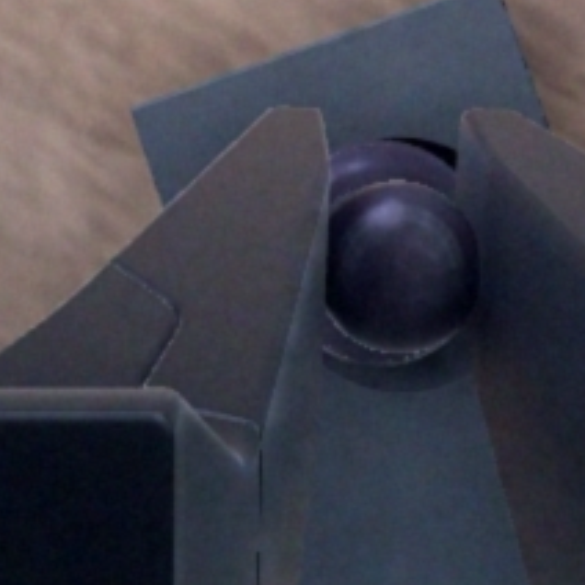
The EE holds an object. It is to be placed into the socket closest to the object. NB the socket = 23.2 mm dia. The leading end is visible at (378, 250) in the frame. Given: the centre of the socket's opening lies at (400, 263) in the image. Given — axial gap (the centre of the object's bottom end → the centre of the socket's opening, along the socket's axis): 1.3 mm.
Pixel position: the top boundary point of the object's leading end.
(377, 139)
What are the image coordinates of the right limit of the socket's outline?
(526, 264)
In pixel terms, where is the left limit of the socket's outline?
(275, 263)
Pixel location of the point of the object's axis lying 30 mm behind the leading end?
(402, 270)
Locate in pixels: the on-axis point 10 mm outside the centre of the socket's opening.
(400, 284)
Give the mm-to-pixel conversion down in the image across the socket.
11.0
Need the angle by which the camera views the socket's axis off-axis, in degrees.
9.7°
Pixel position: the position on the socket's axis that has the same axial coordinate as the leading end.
(400, 266)
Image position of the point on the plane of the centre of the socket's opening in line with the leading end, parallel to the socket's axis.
(378, 248)
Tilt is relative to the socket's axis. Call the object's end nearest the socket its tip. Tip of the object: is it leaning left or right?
Left.
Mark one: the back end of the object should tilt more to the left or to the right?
left
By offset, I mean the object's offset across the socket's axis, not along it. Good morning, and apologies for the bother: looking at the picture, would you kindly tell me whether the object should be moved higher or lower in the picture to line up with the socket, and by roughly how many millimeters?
Lower, by 1.4 mm
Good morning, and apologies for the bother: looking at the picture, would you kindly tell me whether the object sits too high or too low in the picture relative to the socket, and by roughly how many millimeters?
Too high, by 1.4 mm
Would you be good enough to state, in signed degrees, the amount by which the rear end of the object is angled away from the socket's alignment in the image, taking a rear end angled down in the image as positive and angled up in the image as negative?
-6.7°
